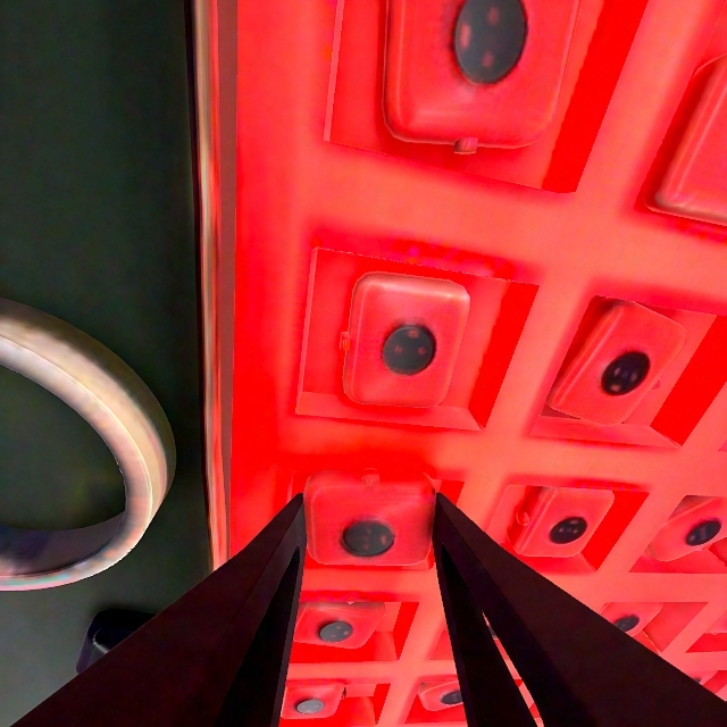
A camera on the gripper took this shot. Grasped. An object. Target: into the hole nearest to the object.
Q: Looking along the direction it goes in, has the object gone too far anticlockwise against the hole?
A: Yes

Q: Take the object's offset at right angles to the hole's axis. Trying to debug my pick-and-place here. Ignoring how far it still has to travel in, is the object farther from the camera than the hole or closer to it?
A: Closer

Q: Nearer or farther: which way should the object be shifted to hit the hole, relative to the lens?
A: Farther

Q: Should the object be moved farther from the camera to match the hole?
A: Yes

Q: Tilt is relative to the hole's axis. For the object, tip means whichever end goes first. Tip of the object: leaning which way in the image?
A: Right

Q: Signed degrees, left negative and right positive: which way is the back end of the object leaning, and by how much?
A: -5°

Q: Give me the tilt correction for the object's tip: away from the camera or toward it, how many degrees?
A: Toward the camera, 3°
